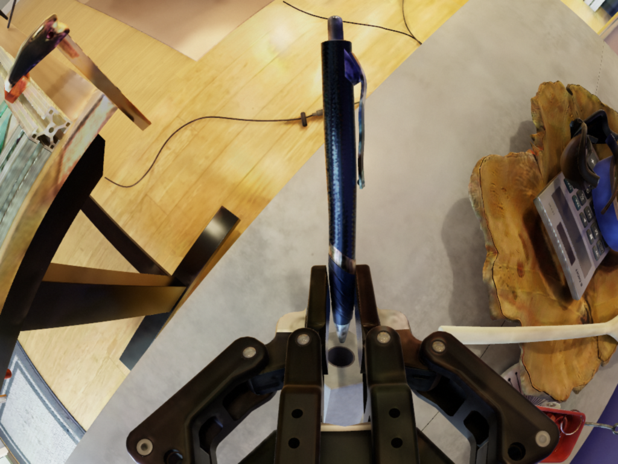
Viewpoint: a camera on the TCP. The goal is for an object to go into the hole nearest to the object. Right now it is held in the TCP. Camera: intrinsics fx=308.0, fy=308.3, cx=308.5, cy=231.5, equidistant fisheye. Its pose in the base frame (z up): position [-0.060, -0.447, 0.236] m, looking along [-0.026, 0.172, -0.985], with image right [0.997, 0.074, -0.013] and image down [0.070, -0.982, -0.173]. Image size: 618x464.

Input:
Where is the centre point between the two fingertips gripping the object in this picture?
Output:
[341, 280]
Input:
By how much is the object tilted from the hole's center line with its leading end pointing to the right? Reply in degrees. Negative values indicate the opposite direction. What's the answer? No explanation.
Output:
6
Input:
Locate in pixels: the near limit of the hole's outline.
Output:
[338, 366]
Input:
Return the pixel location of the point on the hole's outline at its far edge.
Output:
[341, 347]
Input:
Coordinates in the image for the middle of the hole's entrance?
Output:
[340, 356]
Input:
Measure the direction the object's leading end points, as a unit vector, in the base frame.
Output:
[0.11, -0.82, -0.56]
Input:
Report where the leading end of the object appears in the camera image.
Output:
[342, 341]
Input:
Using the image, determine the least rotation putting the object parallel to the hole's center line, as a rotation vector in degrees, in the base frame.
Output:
[0, 3, -5]
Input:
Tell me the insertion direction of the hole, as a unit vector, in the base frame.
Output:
[0.00, -0.82, -0.57]
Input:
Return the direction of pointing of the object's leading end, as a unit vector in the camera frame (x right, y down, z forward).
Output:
[0.05, 0.91, 0.41]
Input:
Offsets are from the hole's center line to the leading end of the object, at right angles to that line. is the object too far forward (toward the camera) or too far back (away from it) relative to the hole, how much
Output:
too far back, 7.0 mm
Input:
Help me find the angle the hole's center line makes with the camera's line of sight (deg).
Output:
43°
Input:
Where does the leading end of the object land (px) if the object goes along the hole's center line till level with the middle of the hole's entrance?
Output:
[341, 346]
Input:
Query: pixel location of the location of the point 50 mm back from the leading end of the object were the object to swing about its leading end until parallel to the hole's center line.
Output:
[355, 256]
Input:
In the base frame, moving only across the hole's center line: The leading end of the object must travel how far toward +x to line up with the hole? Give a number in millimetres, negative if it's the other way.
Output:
-0.6
